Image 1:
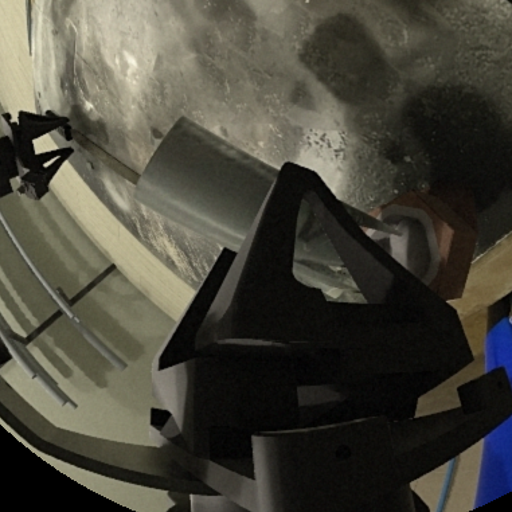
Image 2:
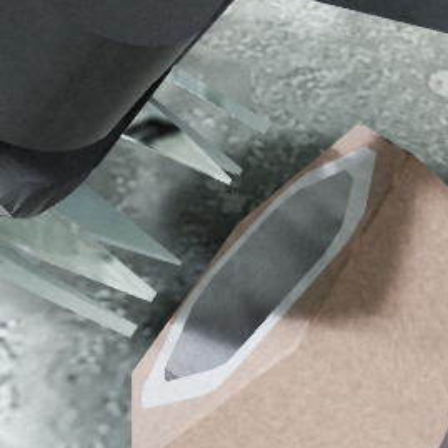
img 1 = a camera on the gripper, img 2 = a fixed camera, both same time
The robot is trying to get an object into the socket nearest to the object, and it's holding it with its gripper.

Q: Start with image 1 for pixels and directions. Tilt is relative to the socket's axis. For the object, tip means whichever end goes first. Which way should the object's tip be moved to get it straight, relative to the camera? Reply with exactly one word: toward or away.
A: away

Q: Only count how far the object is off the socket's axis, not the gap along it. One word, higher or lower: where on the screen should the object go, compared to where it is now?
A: higher

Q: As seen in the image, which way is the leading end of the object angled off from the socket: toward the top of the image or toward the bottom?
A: bottom
